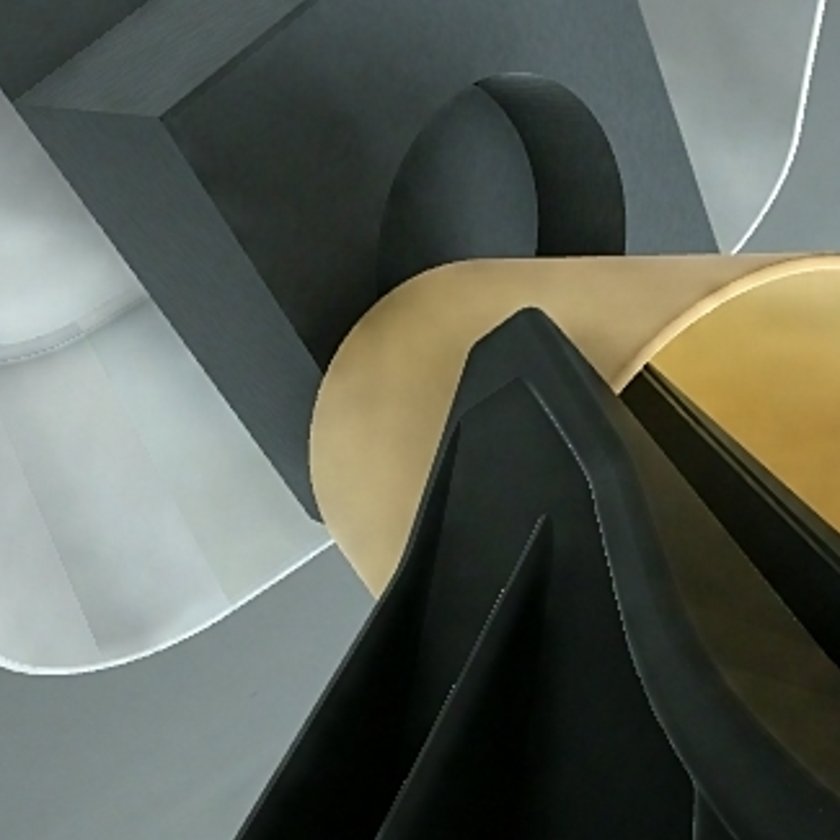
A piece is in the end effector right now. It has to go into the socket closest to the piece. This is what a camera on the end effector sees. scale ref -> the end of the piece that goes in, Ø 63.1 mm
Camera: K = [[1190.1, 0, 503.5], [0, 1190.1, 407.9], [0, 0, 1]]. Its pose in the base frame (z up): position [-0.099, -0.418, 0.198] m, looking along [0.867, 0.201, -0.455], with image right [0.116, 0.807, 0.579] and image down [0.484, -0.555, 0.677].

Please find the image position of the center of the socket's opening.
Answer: (513, 256)

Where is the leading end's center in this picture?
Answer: (468, 431)

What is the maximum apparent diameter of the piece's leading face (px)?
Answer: 346 px

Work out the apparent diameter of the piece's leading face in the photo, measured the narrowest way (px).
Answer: 292 px

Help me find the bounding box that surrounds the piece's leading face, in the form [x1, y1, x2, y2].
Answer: [305, 258, 610, 594]

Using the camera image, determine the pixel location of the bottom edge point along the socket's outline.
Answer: (471, 429)

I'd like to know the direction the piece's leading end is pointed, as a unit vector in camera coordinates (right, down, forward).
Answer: [-0.51, -0.22, 0.83]

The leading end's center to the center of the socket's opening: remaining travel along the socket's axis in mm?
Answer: 13.2 mm

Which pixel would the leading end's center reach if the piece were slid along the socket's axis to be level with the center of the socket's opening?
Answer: (416, 414)

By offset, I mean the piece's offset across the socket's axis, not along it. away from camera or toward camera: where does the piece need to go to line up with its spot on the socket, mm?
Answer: away from camera, 14.5 mm

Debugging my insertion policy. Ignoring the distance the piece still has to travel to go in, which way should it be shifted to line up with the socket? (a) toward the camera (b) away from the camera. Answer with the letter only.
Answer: b

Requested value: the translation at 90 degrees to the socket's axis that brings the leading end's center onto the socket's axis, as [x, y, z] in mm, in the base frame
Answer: [-3.8, 31.3, -13.5]

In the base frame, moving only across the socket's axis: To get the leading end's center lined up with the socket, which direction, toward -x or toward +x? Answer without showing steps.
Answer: -x

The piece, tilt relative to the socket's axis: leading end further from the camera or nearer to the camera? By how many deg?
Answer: Further, 15°

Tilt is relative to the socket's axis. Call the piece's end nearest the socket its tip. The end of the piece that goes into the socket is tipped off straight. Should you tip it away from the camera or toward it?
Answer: toward

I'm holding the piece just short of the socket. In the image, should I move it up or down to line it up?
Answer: up

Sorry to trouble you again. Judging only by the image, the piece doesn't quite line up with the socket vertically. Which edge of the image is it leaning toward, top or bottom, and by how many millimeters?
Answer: Bottom, 31.1 mm

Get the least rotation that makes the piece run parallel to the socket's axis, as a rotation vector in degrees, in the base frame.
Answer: [-10, 9, -8]

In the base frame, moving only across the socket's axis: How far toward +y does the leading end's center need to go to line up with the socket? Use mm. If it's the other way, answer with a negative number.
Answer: 31.3
